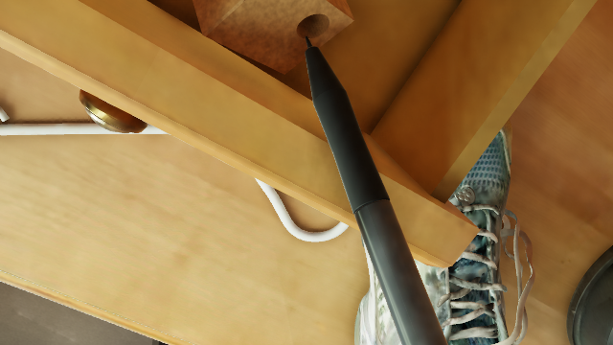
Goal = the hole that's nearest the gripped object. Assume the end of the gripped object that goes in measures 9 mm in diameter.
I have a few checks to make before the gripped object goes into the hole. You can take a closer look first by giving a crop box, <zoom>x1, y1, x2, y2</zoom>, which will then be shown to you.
<zoom>220, 10, 370, 160</zoom>
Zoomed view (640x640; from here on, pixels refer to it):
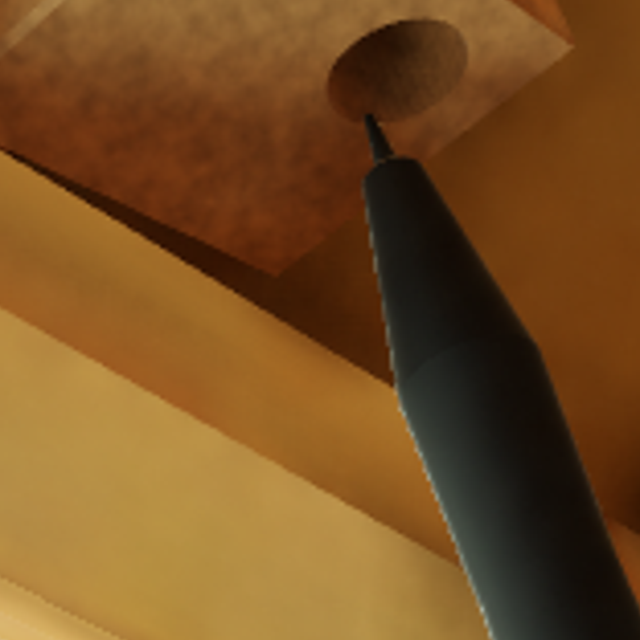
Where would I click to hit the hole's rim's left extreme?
x=327, y=102
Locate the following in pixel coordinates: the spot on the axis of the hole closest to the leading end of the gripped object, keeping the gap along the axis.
x=416, y=118
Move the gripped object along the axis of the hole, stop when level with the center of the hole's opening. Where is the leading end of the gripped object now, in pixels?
x=349, y=68
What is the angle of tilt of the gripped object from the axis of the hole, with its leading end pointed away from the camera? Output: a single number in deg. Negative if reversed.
-0.4
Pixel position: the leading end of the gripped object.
x=367, y=114
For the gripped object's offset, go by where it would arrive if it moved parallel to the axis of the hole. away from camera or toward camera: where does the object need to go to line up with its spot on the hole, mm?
away from camera, 2 mm
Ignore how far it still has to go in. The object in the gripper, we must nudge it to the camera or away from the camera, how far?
Away from the camera, 2 mm.
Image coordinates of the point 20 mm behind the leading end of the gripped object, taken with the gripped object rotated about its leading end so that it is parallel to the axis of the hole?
x=469, y=373
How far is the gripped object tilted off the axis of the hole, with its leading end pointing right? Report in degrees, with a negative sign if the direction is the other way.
-0.4
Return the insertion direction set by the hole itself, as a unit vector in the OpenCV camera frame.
[-0.30, -0.87, 0.39]
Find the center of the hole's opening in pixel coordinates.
x=397, y=72
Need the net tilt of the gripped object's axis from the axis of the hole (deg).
0.6
